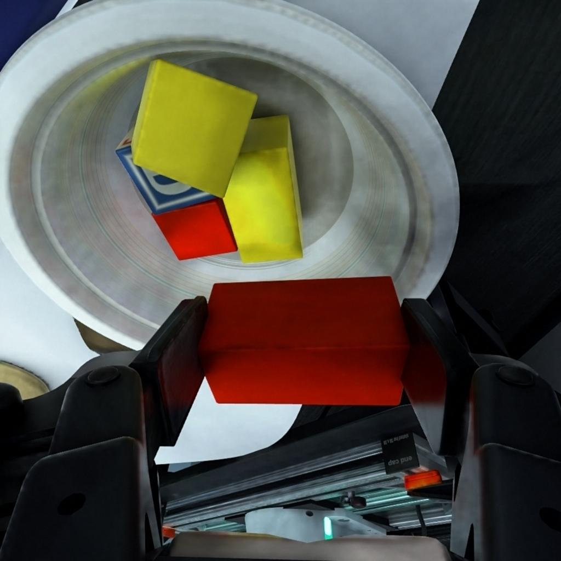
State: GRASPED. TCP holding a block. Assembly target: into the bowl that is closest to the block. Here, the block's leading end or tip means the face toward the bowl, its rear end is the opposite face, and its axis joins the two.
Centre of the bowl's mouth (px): [226, 264]
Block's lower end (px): [302, 309]
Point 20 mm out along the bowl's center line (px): [218, 307]
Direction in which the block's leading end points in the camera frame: [0.05, -0.64, 0.76]
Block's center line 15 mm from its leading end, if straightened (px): [303, 346]
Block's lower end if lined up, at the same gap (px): [221, 293]
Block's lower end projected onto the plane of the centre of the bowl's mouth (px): [302, 280]

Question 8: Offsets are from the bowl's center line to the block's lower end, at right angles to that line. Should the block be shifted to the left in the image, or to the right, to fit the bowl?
It should be shifted to the left.

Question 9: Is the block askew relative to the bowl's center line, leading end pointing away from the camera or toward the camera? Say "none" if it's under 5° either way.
Away

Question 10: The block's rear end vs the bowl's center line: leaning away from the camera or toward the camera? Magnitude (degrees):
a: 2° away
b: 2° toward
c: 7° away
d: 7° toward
d

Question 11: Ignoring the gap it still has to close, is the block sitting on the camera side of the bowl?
No

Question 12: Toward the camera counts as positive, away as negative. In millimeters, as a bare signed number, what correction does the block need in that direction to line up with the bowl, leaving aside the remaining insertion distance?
5
